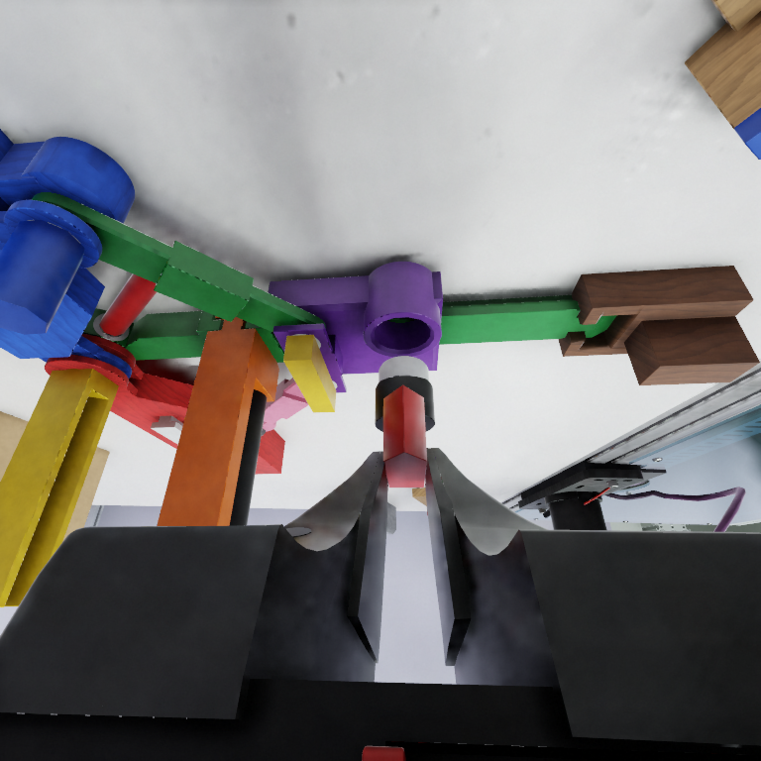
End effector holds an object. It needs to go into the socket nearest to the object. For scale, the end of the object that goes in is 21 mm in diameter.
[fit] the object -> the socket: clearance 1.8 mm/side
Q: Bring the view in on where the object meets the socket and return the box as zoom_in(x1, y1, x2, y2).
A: zoom_in(280, 290, 510, 520)
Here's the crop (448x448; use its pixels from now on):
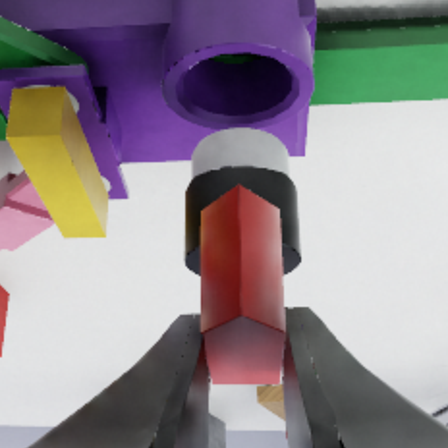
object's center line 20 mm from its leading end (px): (241, 233)
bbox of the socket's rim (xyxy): [178, 54, 297, 122]
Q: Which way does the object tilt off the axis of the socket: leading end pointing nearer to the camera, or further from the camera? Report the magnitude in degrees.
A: 0°
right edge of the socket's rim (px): (298, 89)
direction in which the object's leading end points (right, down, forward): [0.01, -0.88, 0.47]
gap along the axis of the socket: 13.0 mm
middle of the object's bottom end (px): (239, 149)
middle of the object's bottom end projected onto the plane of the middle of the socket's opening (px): (238, 100)
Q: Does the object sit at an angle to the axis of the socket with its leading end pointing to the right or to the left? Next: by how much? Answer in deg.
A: 0°
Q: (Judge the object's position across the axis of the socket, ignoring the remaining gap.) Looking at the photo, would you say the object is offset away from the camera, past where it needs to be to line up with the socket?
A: Yes
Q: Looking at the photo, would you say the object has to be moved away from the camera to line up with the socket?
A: No
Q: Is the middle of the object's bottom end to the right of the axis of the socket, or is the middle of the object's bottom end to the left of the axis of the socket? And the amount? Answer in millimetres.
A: right, 0.1 mm
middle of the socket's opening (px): (237, 91)
